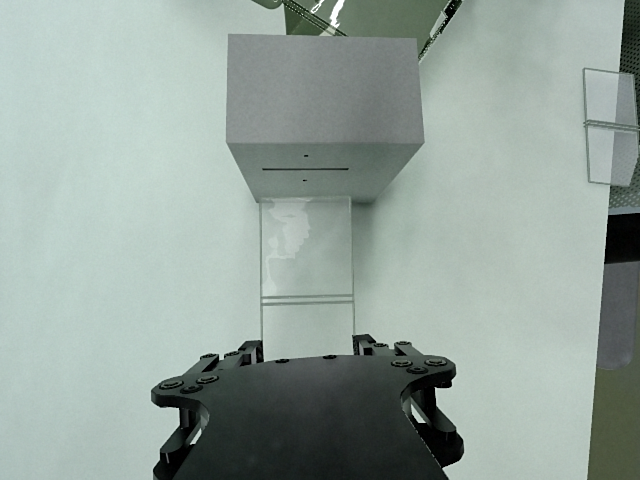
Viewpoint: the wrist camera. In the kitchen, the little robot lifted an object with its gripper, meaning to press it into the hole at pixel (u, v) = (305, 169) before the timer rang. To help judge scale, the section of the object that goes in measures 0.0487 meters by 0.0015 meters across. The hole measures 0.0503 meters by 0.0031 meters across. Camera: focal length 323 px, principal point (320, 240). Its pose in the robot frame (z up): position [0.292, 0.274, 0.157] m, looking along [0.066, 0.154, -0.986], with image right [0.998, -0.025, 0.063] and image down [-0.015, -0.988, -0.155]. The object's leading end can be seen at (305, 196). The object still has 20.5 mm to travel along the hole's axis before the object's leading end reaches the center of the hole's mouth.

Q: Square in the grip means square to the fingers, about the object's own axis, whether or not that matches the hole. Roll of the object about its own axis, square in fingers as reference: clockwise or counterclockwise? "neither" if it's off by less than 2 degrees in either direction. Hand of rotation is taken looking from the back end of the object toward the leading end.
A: neither
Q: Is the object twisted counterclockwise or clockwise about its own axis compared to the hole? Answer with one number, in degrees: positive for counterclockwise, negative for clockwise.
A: +1
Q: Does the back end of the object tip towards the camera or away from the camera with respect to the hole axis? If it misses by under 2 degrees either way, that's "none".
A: Away
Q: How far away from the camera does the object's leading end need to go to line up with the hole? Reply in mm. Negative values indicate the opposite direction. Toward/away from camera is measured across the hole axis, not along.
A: +14
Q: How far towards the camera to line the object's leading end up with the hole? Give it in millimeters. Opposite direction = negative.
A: -14
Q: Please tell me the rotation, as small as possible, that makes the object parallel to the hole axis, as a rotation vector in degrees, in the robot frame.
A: [-5, 0, 0]
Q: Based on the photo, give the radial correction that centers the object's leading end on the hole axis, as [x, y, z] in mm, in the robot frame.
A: [0.7, 0.0, -14.0]
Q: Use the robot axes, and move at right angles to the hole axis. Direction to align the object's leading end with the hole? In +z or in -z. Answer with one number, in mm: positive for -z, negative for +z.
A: +14
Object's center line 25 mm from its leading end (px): (306, 243)
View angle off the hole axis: 69 degrees
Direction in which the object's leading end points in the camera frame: [-0.02, -1.00, 0.07]
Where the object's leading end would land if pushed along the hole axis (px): (304, 159)
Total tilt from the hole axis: 5 degrees
